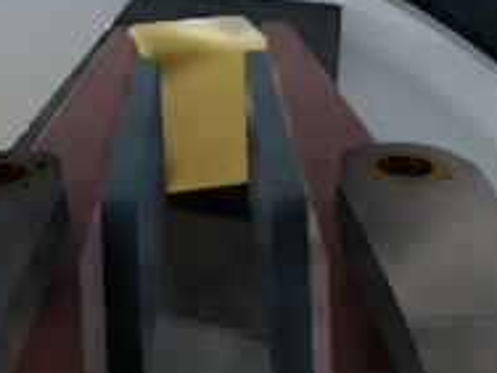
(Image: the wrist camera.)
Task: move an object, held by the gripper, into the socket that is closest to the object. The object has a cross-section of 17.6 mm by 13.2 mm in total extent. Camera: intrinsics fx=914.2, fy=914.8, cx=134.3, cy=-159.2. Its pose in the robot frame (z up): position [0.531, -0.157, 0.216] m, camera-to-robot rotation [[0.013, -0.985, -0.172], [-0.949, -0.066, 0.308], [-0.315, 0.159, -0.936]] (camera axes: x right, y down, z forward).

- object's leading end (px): (199, 166)
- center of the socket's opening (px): (200, 180)
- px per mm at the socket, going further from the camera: 3.5
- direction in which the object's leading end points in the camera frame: [0.02, 0.99, 0.14]
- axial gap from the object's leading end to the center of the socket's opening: 8.5 mm
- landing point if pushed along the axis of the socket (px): (198, 221)
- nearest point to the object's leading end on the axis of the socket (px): (201, 129)
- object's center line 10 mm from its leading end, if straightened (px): (201, 99)
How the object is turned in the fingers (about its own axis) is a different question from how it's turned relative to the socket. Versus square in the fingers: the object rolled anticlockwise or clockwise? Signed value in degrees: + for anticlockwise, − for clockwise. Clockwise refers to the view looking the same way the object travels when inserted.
16
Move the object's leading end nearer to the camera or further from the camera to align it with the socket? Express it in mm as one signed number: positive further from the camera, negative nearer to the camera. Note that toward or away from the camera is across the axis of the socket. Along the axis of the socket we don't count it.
10.9
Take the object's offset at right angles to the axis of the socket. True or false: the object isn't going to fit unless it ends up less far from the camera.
False
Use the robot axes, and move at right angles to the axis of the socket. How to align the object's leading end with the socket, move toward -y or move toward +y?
+y
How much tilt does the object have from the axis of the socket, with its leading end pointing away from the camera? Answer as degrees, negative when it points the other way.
-1
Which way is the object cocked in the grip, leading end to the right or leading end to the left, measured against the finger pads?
left
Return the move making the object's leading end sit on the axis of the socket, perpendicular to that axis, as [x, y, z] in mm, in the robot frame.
[0.0, 2.4, -10.7]
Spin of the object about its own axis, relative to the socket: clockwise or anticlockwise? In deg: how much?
27 degrees anticlockwise
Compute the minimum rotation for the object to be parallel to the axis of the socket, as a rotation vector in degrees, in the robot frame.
[0, -1, -2]
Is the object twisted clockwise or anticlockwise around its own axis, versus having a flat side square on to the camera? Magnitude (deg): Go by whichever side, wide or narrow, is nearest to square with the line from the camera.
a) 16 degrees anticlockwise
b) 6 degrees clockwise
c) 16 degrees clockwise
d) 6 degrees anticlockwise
a
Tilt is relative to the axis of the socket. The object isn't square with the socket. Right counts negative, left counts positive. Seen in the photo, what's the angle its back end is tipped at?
2°
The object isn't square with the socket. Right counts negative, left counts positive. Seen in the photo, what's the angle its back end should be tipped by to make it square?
-2°
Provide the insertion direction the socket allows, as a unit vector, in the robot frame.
[-1.00, 0.00, 0.00]
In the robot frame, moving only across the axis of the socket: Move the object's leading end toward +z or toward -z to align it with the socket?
-z
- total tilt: 2 degrees
